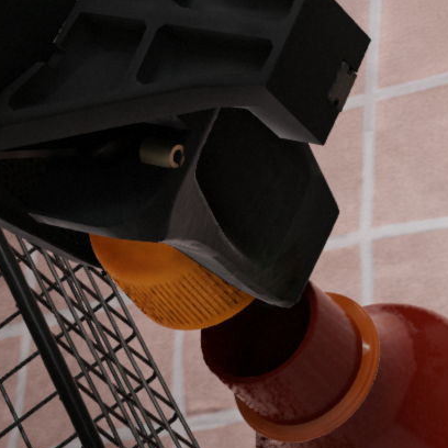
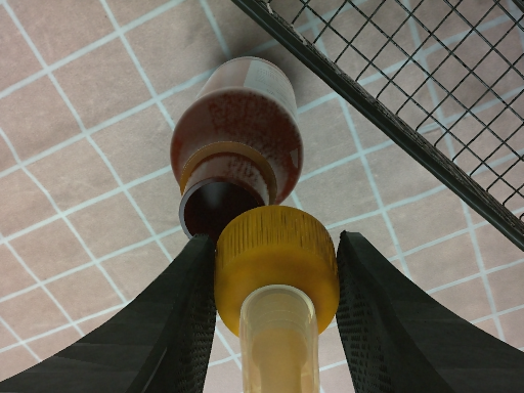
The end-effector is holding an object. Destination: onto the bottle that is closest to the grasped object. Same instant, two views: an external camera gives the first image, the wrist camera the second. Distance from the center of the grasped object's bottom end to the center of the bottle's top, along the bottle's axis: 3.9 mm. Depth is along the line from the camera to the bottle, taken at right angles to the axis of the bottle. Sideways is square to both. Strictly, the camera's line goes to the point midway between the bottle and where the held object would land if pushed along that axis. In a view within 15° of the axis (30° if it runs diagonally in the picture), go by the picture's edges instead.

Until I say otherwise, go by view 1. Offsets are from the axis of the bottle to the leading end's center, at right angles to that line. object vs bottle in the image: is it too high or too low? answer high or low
high

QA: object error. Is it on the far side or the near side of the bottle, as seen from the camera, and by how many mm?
Far side, 17 mm

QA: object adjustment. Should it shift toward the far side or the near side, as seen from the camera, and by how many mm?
Near side, 17 mm
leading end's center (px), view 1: (208, 252)
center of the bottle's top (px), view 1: (258, 323)
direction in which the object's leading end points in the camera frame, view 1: [0.43, 0.47, 0.77]
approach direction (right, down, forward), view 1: [0.43, 0.44, 0.79]
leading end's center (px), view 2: (274, 256)
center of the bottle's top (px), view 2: (223, 217)
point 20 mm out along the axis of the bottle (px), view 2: (214, 259)
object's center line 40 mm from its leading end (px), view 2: (278, 379)
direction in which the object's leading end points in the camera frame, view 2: [0.01, -0.46, 0.89]
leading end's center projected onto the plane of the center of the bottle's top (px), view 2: (274, 248)
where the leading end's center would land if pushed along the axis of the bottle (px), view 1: (218, 261)

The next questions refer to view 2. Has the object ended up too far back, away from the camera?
Yes
